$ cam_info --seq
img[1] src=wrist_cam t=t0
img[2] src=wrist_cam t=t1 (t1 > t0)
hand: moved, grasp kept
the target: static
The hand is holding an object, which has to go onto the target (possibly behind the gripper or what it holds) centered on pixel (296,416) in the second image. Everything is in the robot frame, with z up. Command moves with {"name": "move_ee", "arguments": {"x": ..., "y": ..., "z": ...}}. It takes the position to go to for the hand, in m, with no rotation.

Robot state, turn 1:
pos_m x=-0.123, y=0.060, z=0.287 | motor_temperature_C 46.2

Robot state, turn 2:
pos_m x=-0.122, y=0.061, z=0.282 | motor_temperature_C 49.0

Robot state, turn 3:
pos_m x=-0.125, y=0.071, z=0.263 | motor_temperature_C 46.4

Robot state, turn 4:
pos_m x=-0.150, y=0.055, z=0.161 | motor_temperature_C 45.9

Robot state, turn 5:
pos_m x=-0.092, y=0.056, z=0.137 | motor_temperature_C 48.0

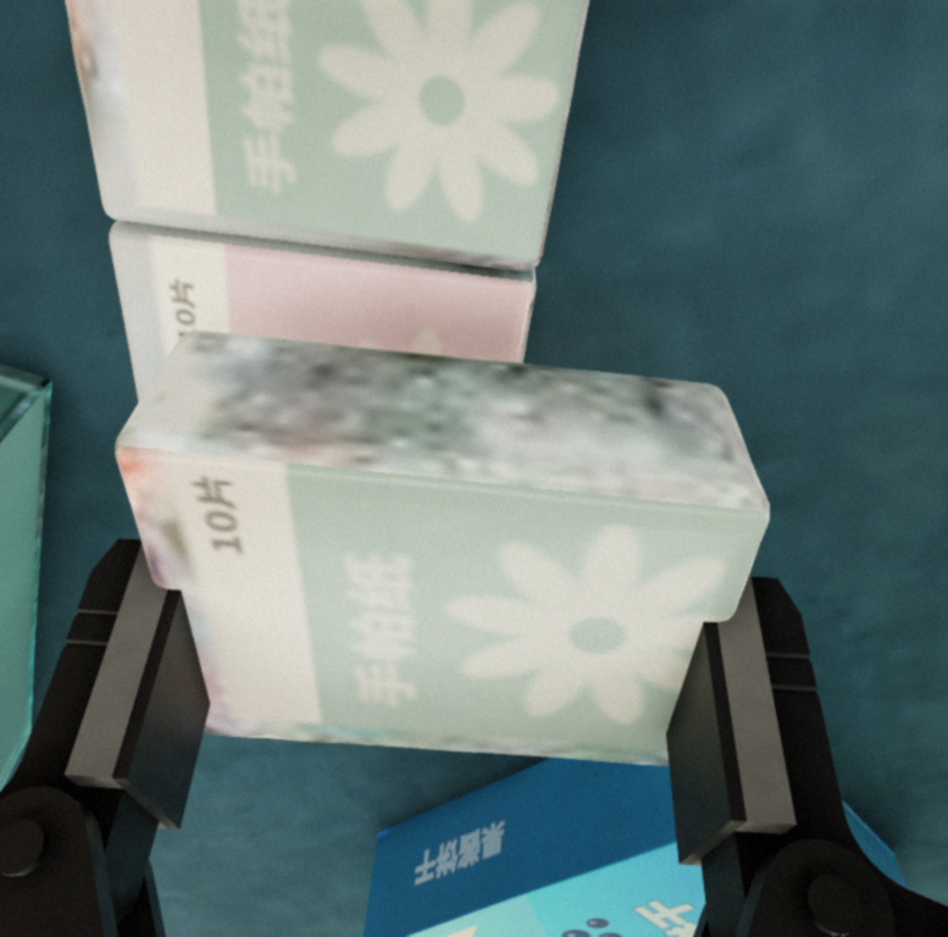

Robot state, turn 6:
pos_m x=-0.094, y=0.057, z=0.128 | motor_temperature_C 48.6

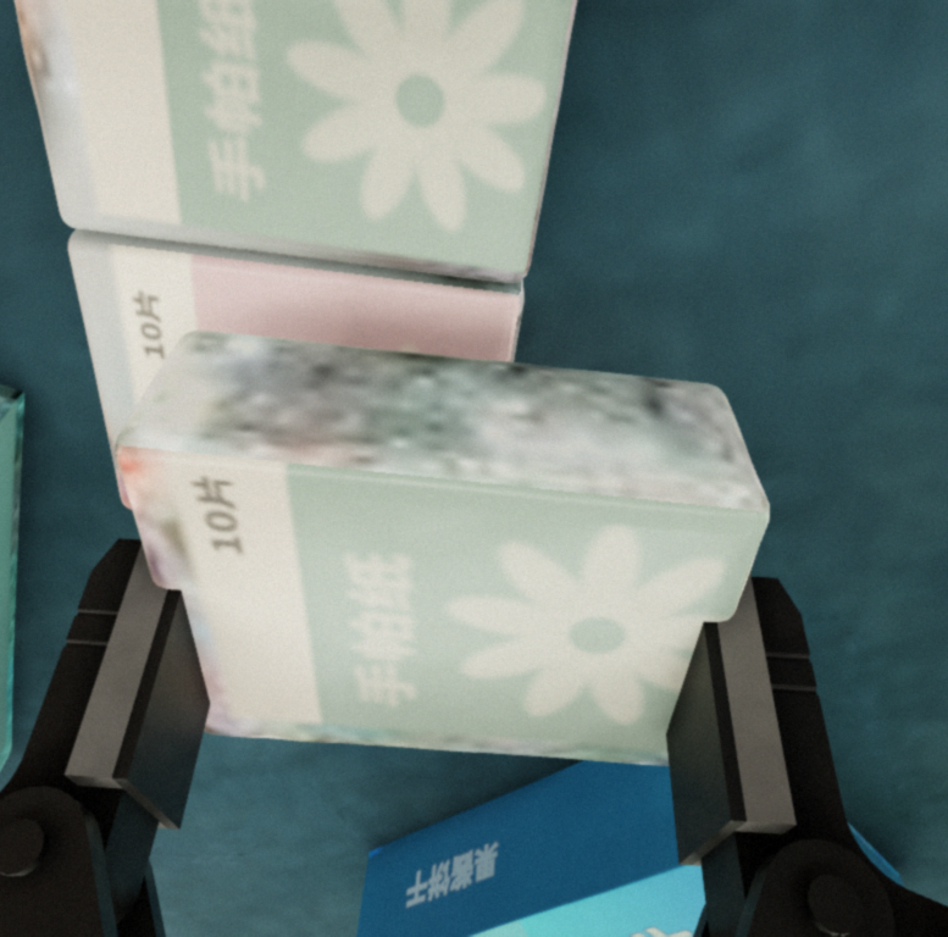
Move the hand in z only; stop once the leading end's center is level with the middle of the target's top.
{"name": "move_ee", "arguments": {"x": -0.094, "y": 0.057, "z": 0.107}}
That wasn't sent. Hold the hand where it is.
{"name": "move_ee", "arguments": {"x": -0.094, "y": 0.057, "z": 0.128}}
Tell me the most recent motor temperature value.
48.6 C
